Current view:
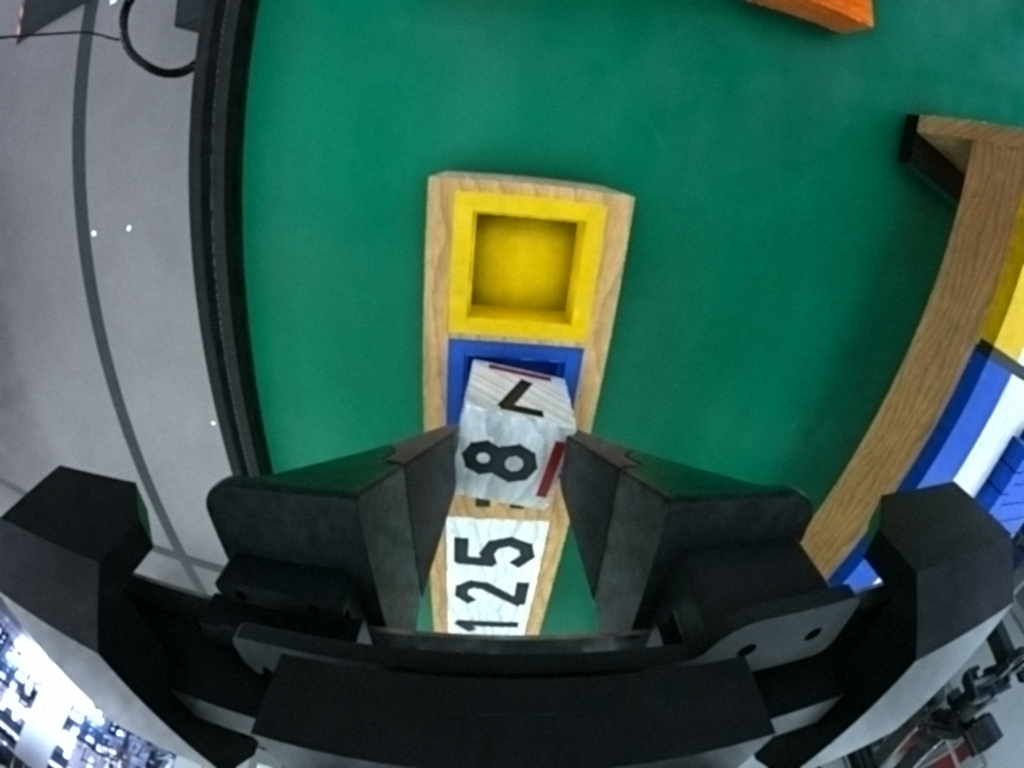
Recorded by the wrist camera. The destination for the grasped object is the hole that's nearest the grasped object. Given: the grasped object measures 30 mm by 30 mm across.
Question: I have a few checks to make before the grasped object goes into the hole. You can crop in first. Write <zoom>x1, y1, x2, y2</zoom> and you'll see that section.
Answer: <zoom>450, 320, 620, 490</zoom>
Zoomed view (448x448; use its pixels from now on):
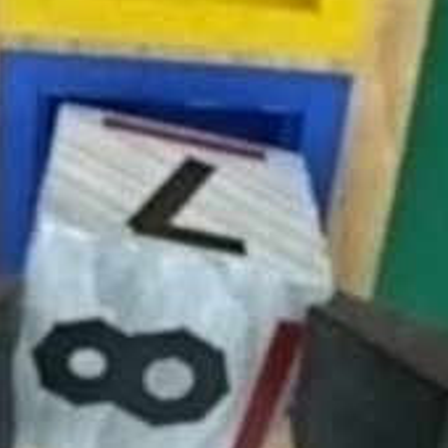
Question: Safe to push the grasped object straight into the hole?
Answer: Not yet. Swing the grasped object's tail end 3° away from the camera, pivoting on its leading end. Twist it 9° counterclockwise, as seen from its tail end. Shift the grasped object 0.0008 m right. Then slide it straight in.
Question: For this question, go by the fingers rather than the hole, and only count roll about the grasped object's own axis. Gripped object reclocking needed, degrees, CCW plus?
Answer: +12°
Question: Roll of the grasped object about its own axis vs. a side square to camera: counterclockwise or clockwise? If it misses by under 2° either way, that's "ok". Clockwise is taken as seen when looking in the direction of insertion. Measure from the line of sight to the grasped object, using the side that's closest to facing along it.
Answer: clockwise
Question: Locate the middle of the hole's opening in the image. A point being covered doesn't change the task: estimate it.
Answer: [160, 215]
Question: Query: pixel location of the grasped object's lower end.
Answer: [154, 234]
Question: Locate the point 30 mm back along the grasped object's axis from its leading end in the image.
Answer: [154, 376]
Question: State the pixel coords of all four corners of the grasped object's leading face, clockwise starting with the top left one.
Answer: [62, 101], [303, 155], [237, 351], [16, 306]
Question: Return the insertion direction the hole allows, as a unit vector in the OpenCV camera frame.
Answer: [-0.03, -0.49, 0.87]
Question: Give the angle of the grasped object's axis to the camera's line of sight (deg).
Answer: 30°
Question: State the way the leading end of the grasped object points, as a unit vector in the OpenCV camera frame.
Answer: [-0.01, -0.45, 0.89]
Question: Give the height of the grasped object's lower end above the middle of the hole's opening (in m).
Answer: 0.0048 m
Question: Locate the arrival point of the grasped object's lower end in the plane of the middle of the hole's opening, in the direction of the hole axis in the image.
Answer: [154, 214]
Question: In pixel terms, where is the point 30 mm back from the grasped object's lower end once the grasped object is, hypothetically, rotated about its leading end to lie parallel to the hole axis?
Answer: [161, 386]
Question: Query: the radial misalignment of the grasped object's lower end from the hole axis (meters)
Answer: 0.0009 m
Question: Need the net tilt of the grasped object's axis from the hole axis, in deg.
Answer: 3°
